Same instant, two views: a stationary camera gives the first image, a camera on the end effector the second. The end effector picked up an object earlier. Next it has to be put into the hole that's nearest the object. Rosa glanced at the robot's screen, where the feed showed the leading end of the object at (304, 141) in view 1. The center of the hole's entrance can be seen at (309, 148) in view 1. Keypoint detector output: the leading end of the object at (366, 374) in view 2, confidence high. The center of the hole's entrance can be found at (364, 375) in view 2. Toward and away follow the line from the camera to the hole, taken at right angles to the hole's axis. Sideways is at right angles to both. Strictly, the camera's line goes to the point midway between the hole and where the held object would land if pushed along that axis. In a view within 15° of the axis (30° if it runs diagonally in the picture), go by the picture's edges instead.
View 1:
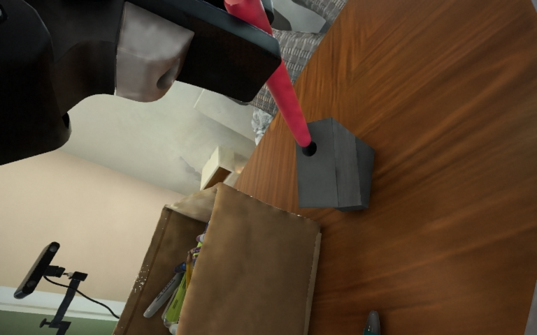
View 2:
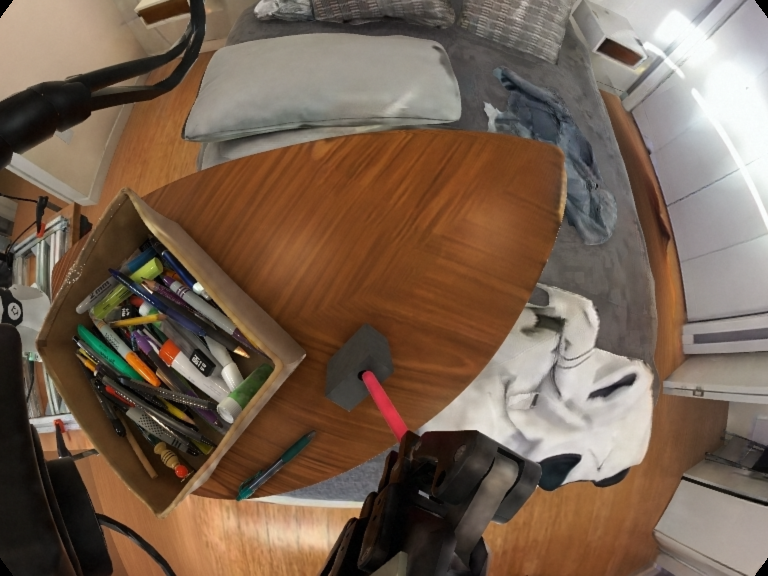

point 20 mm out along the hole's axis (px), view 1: (294, 142)
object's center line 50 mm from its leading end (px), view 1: (285, 98)
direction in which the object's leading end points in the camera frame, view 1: [0.31, 0.27, 0.91]
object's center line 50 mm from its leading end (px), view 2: (394, 420)
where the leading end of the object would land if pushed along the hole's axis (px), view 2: (366, 371)
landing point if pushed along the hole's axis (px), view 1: (307, 142)
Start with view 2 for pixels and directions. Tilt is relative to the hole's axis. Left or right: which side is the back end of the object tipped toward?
Right
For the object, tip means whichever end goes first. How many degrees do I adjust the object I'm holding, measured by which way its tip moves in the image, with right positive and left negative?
18°
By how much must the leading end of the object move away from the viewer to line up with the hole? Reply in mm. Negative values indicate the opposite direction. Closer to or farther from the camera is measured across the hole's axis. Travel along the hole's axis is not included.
4
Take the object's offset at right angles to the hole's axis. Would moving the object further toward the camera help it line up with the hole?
No
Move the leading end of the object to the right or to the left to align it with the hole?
left
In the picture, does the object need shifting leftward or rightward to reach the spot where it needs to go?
It needs shifting leftward.
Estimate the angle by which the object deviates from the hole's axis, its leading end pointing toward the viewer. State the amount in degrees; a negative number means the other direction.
6
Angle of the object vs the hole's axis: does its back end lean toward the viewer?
no
